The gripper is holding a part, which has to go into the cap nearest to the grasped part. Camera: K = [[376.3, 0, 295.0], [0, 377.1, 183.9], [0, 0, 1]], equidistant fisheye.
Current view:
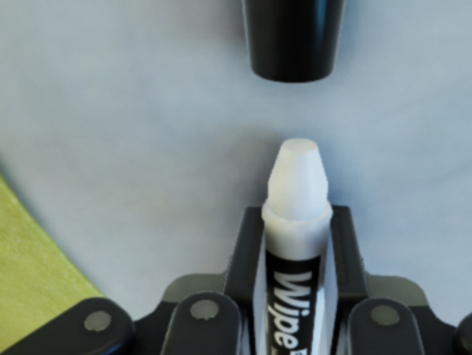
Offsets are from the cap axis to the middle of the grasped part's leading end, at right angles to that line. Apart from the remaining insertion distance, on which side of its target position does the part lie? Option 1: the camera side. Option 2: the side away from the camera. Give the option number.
2
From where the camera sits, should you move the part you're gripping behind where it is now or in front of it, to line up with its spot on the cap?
In front
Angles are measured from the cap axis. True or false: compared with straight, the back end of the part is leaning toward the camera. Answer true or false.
true
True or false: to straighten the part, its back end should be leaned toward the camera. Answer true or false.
false
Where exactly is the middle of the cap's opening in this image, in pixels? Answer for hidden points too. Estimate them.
(292, 66)
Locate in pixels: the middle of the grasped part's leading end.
(299, 145)
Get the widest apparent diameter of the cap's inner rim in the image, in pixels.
76 px
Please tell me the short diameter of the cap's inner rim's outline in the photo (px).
28 px
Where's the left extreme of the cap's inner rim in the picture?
(254, 65)
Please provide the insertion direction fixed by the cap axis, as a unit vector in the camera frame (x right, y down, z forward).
[0.03, -0.77, -0.64]
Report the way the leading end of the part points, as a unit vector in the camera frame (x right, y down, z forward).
[0.03, -0.87, -0.50]
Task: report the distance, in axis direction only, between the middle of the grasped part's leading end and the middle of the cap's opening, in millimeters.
20 mm
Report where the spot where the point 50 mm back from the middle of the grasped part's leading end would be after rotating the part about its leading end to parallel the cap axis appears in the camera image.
(294, 276)
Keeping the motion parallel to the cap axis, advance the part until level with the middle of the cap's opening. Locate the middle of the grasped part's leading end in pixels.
(302, 61)
